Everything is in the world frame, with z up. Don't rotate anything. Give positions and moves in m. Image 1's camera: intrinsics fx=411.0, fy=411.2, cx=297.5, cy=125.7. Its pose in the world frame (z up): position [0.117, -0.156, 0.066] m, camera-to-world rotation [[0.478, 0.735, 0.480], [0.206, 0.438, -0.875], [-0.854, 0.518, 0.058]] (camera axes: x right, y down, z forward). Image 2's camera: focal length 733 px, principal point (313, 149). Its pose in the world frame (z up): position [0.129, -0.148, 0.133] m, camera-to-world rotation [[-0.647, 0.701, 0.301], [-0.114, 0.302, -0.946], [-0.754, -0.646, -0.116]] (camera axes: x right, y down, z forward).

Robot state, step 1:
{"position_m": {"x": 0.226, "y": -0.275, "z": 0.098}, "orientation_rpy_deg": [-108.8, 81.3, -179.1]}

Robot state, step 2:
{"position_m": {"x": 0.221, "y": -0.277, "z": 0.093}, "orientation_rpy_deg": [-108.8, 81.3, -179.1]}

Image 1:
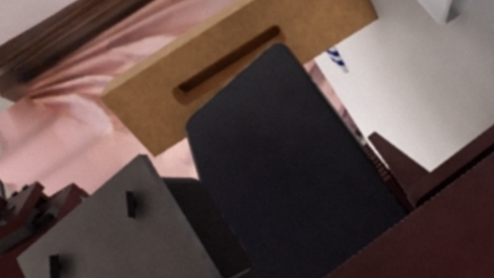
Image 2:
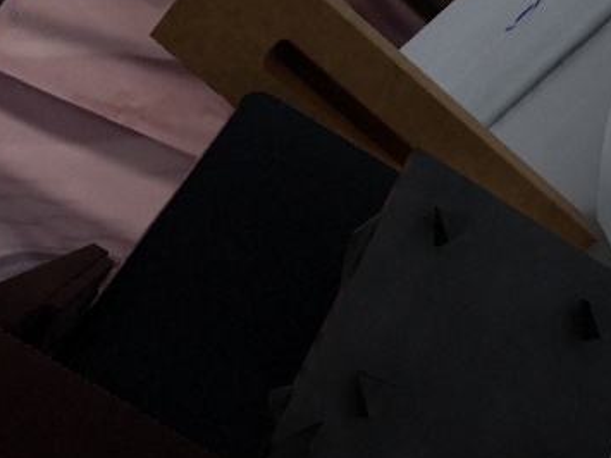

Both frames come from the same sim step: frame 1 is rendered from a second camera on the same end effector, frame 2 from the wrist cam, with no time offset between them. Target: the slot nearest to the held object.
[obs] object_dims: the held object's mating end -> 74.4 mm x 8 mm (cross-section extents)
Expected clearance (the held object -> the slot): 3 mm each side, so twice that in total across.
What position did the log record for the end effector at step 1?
{"x": 0.226, "y": -0.275, "z": 0.098}
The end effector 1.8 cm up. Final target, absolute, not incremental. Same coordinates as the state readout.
{"x": 0.221, "y": -0.277, "z": 0.111}
